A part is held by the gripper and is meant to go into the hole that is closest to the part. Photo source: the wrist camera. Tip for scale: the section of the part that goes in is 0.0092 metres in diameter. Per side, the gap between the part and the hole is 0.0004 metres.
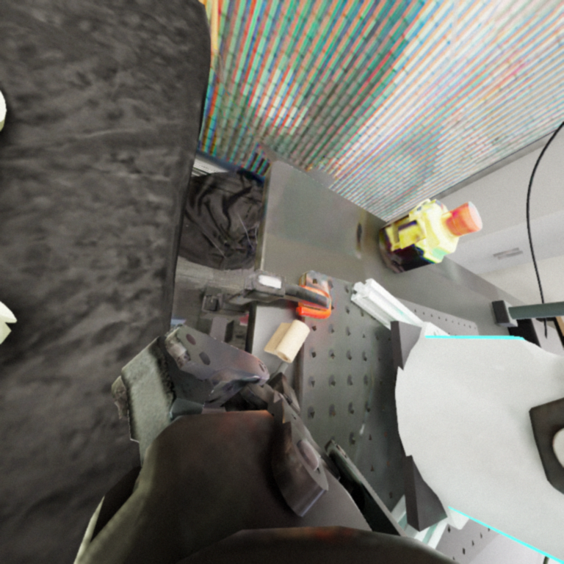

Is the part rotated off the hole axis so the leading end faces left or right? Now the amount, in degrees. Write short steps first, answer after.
Leading end at x=284, y=363
10 mm back along its center line: x=278, y=374
If it were straight, that would be at x=278, y=374
The difference has a component of 0.1 px right
At about 1.31 px/mm, that's 0.1 / 1.31 = 0.1 mm
Its back end leans asin(0.1 / 10) = 1° that way, so its leading end points left
Answer: Left, 1°
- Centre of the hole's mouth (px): x=282, y=356
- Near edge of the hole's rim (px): x=283, y=354
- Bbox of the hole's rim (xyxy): [277, 352, 287, 360]
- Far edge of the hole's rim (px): x=281, y=357
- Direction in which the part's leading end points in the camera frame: [0.50, -0.61, 0.61]
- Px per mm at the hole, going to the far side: 0.3
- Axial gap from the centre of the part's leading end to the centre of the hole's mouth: 4.3 mm
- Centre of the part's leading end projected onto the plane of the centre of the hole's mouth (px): x=287, y=359
